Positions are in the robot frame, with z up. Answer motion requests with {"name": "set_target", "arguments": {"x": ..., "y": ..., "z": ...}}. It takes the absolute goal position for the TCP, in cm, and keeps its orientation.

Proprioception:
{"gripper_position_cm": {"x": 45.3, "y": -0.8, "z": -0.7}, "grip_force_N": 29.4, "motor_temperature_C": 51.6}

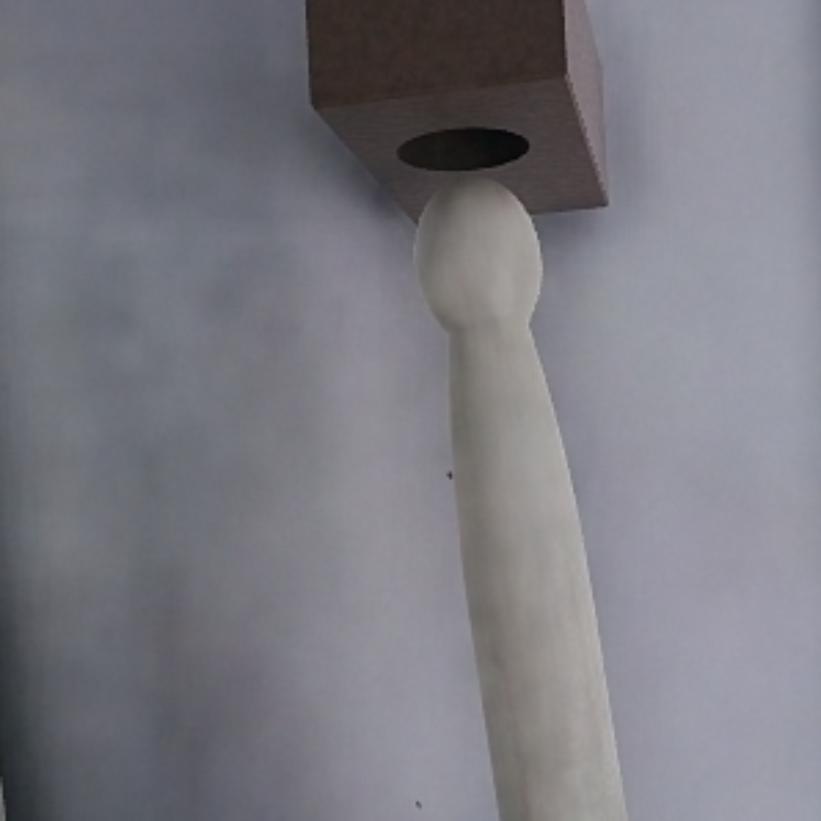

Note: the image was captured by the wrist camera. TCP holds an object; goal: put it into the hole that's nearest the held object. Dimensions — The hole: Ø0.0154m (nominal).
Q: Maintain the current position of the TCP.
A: {"name": "set_target", "arguments": {"x": 45.3, "y": -0.8, "z": -0.7}}
